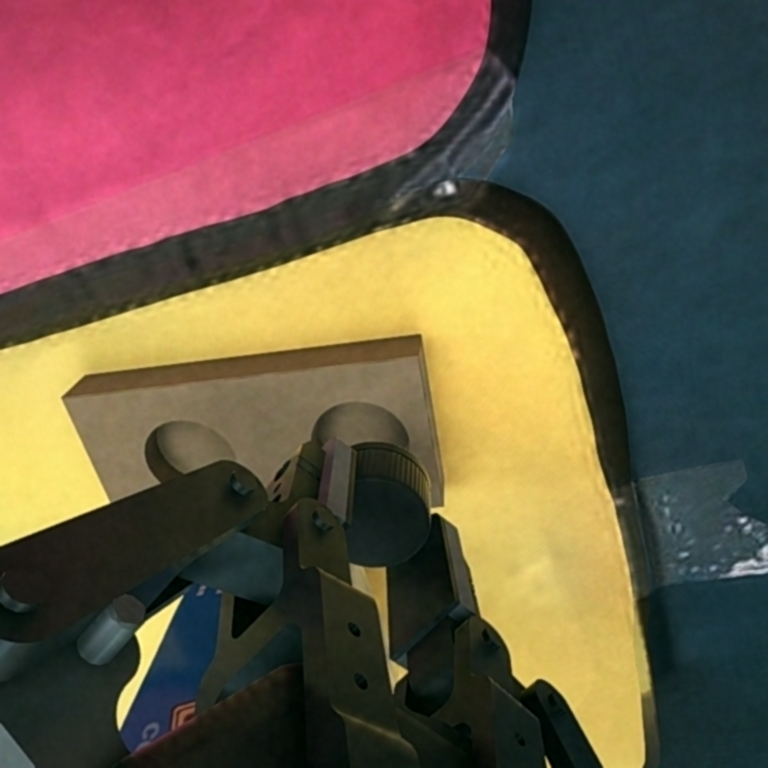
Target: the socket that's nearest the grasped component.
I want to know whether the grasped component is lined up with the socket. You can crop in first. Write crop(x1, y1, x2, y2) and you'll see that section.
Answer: crop(330, 320, 570, 560)
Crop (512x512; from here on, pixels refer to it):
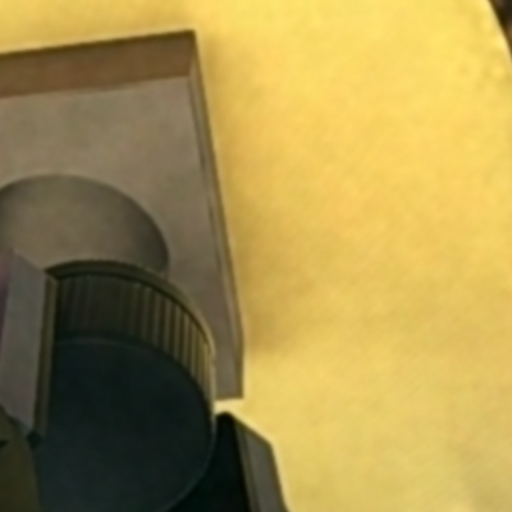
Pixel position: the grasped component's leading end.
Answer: (99, 355)
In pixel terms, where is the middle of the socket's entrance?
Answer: (64, 265)
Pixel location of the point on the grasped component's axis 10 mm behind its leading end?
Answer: (94, 402)
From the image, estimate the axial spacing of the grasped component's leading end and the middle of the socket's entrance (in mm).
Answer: 28.7
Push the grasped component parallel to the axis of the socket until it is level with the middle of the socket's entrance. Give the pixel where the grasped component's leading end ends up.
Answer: (118, 236)
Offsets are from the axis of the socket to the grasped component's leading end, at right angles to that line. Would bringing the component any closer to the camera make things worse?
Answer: Yes
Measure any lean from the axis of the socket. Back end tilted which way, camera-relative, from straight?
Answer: Toward the camera.
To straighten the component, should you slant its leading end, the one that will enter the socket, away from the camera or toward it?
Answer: toward
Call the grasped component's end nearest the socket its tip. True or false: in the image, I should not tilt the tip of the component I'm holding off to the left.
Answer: True
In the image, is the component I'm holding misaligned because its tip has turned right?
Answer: No
